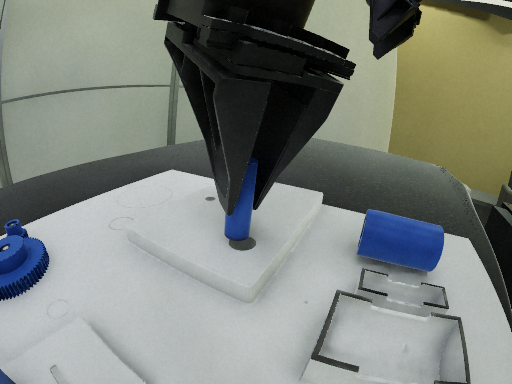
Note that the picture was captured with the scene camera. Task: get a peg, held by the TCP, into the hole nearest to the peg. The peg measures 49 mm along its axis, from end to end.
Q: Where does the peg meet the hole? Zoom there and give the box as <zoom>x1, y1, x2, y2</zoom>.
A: <zoom>190, 180, 290, 280</zoom>
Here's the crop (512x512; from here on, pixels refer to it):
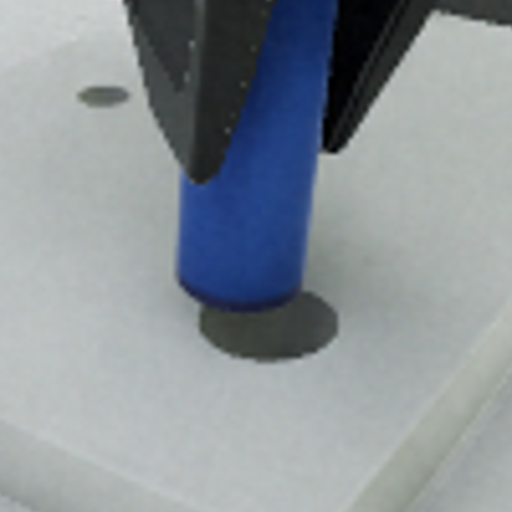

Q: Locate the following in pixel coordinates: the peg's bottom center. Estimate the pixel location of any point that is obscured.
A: (239, 277)

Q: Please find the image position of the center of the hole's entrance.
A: (268, 320)

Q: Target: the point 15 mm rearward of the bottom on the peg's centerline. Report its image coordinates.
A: (247, 173)

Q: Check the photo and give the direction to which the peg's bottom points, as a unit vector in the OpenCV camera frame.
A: [-0.10, 0.90, 0.42]

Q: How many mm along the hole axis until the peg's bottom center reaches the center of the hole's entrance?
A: 2.0 mm

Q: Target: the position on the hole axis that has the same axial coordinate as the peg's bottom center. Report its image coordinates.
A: (268, 306)

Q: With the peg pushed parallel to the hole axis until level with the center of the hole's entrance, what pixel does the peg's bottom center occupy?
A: (239, 290)

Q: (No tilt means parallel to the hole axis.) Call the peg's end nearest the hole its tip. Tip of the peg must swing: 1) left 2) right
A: 2

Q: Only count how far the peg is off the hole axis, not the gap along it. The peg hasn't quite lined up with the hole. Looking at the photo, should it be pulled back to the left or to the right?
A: It should be pulled back to the right.

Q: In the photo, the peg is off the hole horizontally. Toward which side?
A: The left side

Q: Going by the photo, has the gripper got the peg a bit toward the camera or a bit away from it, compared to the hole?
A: A bit away from the camera, 6.6 mm.

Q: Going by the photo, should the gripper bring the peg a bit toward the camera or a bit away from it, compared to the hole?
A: A bit toward the camera, 6.6 mm.

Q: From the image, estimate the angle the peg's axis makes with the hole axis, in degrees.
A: 5
